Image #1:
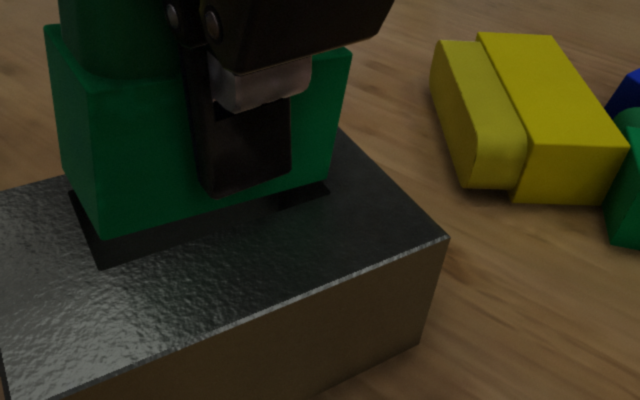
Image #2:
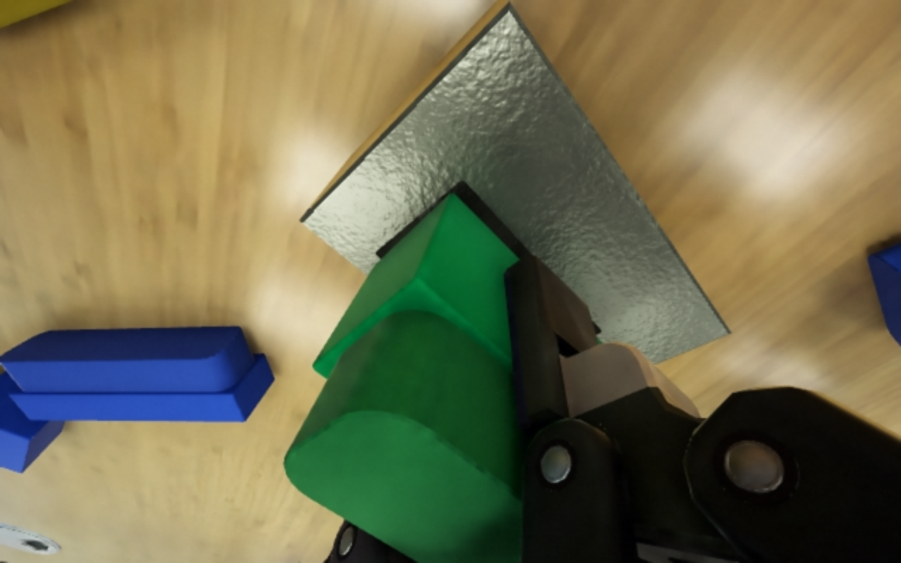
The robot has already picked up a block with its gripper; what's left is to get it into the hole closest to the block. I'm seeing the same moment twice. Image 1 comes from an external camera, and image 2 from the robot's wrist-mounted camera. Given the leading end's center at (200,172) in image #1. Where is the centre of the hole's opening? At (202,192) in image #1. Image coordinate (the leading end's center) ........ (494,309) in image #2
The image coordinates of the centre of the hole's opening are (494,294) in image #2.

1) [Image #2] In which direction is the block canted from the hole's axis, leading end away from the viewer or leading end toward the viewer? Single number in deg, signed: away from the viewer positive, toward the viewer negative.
5

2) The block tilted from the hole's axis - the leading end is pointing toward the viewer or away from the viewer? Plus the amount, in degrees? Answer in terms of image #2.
5° away

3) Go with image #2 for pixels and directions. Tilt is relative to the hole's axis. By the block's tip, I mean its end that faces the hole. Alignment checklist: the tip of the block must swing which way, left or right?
left

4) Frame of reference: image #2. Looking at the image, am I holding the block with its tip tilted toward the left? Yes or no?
No

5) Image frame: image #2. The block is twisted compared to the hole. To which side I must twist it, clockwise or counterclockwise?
Clockwise

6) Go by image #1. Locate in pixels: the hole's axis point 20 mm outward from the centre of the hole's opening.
(196,132)

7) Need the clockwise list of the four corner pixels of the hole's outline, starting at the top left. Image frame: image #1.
(66,191), (278,132), (332,193), (98,272)

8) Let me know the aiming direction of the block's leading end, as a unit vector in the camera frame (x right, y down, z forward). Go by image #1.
[-0.16, 0.78, 0.61]

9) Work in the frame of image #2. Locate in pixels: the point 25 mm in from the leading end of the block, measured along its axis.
(487,377)

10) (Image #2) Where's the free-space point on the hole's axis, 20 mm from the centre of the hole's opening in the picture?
(495,345)

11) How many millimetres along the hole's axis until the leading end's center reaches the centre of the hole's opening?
7 mm

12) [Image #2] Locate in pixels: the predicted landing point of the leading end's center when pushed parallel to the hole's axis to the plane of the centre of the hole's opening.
(493,294)

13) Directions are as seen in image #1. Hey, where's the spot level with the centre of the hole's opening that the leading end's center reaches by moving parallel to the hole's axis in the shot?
(202,191)

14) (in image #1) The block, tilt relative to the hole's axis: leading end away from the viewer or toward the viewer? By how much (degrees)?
2° toward

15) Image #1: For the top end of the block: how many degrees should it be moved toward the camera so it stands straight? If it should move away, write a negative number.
+2°
